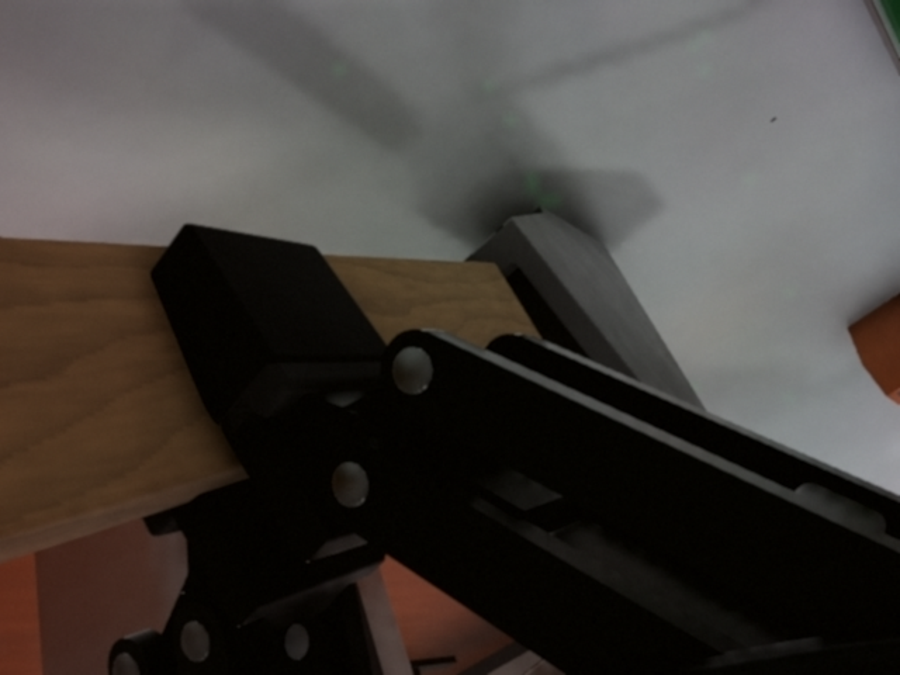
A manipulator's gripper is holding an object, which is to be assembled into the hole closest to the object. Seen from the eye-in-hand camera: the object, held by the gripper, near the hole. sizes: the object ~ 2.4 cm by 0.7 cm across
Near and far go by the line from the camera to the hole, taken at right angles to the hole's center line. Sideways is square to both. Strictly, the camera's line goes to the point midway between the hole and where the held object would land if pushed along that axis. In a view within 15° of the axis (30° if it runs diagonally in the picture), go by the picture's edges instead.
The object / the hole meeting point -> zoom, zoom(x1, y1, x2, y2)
zoom(360, 120, 680, 440)
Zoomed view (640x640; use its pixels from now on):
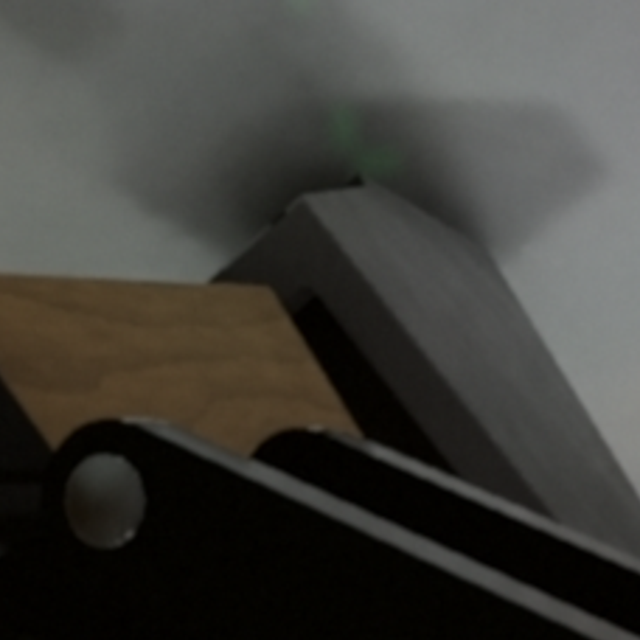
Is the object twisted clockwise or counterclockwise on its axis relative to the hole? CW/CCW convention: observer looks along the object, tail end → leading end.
clockwise
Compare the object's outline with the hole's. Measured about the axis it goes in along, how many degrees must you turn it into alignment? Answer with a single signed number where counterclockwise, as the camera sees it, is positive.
+4 degrees
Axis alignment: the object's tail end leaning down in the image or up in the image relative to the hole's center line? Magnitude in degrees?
up, 7°
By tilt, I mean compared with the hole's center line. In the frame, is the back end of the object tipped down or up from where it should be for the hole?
up
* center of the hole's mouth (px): (354, 410)
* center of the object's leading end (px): (306, 410)
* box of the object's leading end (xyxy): [213, 282, 404, 540]
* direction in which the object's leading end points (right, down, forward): [0.46, -0.06, 0.89]
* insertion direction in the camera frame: [0.41, -0.18, 0.89]
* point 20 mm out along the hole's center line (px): (282, 448)
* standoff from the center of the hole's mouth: 12.1 mm
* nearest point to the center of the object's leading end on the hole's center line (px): (313, 432)
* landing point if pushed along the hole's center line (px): (348, 390)
